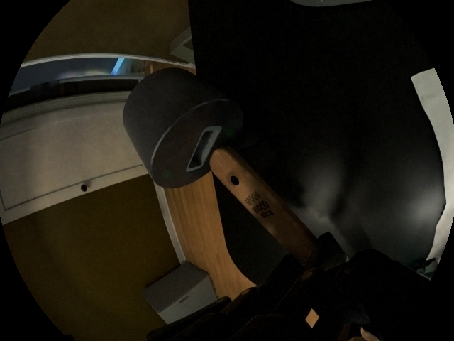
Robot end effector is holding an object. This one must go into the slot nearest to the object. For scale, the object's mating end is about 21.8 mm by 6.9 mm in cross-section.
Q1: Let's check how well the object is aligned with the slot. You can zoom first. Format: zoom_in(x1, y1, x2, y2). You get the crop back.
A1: zoom_in(160, 80, 310, 230)
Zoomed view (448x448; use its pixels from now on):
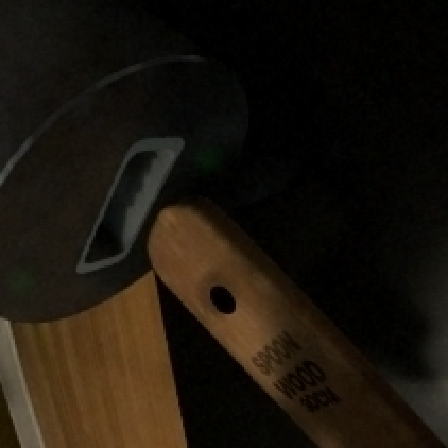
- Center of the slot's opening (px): (127, 209)
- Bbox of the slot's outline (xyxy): [80, 148, 178, 266]
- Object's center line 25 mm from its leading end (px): (246, 307)
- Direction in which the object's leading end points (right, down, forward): [-0.66, -0.72, 0.21]
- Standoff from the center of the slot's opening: 0.7 mm
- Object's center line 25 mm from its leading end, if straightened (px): (246, 305)
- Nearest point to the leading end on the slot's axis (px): (129, 211)
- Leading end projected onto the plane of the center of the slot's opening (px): (160, 215)
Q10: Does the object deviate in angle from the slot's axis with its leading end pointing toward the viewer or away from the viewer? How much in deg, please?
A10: 6 deg toward
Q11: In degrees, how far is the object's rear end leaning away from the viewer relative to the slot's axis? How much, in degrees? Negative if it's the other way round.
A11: 6
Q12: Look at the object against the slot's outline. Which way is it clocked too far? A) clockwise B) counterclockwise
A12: B
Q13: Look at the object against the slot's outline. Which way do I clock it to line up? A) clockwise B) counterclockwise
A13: A
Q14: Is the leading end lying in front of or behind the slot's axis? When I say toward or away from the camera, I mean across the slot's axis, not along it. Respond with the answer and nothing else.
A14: Behind
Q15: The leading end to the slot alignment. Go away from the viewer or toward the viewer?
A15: Toward
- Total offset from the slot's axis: 12.0 mm
